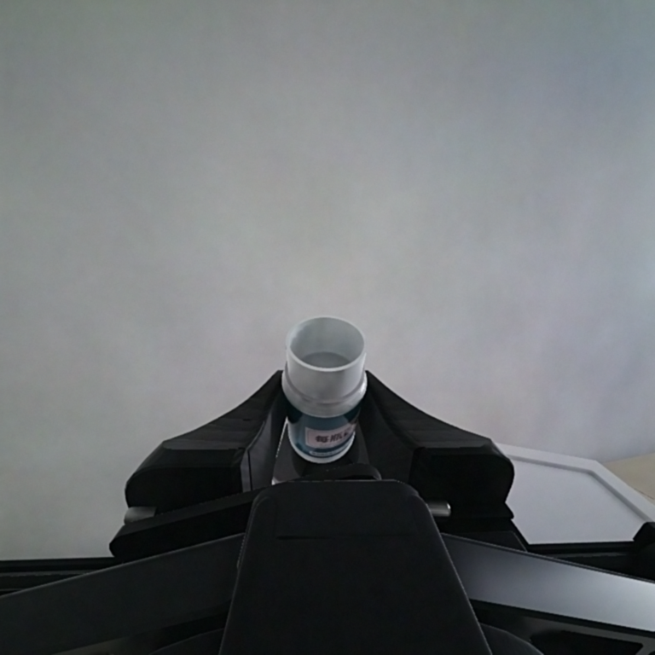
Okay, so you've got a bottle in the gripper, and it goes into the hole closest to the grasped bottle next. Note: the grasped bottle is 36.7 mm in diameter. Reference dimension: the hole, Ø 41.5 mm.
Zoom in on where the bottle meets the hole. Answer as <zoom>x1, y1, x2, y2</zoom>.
<zoom>180, 250, 480, 550</zoom>
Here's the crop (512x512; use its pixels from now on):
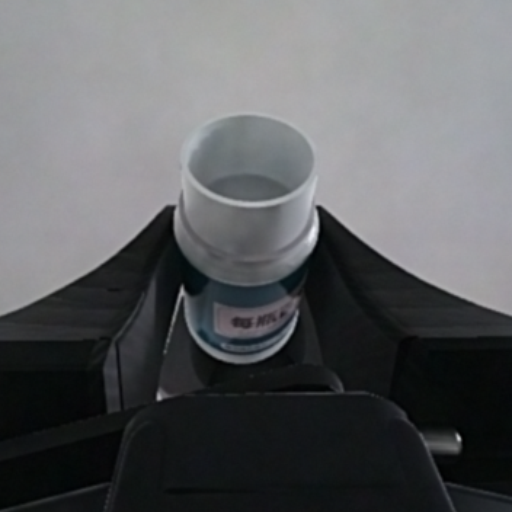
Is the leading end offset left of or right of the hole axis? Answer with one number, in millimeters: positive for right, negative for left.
0
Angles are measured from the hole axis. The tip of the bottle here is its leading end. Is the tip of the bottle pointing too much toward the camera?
No
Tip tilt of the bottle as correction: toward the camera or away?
As correction, the tip should be tilted 10° toward the camera.
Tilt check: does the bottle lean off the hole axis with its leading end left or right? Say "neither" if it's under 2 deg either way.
left
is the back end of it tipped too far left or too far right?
right
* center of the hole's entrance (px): [247, 338]
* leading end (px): [241, 305]
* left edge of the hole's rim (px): [189, 349]
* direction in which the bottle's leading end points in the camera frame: [-0.05, 0.78, 0.63]
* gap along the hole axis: 19 mm
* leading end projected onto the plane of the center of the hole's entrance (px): [246, 338]
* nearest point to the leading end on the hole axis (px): [242, 305]
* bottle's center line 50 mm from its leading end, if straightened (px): [223, 187]
